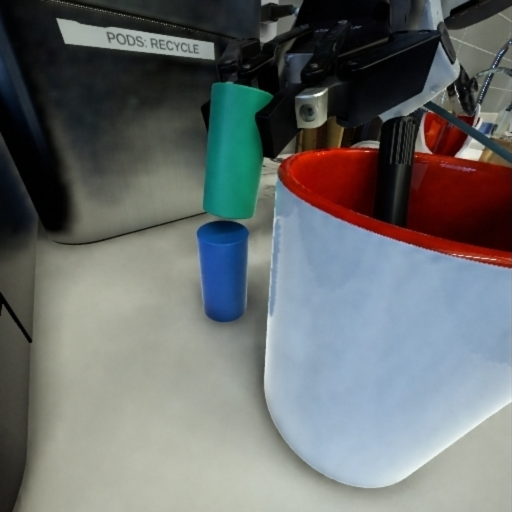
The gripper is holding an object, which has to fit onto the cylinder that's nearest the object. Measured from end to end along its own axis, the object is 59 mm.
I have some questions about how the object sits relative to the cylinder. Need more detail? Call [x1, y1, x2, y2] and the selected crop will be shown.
[130, 30, 380, 280]
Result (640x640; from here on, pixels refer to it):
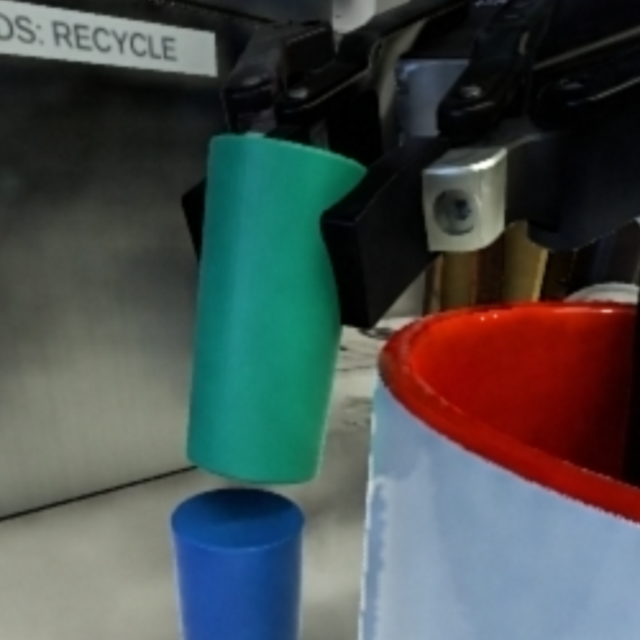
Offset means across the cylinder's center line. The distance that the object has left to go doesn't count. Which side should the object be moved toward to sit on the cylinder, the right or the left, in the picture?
left
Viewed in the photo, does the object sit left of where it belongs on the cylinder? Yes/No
No
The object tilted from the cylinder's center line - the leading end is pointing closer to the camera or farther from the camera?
closer
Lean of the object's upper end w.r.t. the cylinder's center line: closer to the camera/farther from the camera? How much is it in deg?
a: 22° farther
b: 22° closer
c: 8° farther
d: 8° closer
c
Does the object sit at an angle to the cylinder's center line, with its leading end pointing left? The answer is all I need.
yes
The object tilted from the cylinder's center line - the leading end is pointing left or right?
left
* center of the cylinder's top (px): [238, 515]
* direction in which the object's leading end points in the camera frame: [-0.16, 0.90, 0.41]
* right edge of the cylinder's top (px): [305, 515]
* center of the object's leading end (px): [253, 464]
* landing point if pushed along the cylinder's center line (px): [253, 503]
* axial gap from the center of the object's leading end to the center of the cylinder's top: 9.5 mm
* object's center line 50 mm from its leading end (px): [284, 209]
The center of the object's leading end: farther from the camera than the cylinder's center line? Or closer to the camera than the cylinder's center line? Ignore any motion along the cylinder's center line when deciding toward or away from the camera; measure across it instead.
farther
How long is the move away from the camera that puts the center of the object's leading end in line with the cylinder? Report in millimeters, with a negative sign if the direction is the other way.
-5.9
